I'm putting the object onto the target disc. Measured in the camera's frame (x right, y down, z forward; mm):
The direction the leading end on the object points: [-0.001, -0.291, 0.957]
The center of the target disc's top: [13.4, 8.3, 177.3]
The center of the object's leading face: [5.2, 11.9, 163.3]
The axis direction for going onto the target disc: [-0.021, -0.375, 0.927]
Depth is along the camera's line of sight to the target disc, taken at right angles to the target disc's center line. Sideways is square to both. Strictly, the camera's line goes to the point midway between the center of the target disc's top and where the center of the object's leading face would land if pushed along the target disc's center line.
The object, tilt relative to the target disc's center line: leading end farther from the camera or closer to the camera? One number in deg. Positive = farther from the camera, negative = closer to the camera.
5.2
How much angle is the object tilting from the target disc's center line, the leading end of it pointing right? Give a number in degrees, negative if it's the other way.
0.3
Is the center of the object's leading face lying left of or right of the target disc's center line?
Left
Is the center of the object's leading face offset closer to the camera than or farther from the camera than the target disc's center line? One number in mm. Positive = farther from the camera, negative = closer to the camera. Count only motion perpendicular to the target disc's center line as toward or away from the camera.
-3
